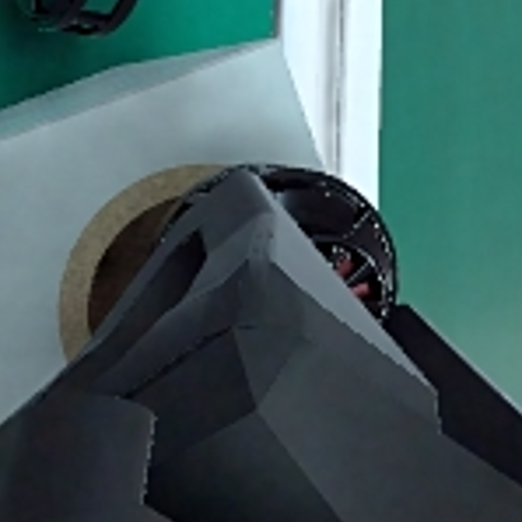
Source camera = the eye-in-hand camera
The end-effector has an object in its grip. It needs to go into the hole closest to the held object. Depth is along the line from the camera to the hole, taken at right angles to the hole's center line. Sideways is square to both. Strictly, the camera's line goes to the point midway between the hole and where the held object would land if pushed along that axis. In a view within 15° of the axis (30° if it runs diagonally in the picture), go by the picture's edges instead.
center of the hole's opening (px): [206, 310]
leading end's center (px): [255, 275]
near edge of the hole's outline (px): [101, 255]
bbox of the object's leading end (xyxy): [145, 162, 357, 382]
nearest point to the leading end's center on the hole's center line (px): [212, 314]
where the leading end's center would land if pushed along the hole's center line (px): [249, 272]
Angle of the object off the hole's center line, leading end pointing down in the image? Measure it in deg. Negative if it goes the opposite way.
-1
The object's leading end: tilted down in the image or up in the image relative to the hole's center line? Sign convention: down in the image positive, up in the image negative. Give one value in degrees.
-1
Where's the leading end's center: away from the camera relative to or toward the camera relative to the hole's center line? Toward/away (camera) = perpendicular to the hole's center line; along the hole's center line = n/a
away
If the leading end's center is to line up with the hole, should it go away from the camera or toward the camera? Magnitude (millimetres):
toward, 3.7 mm
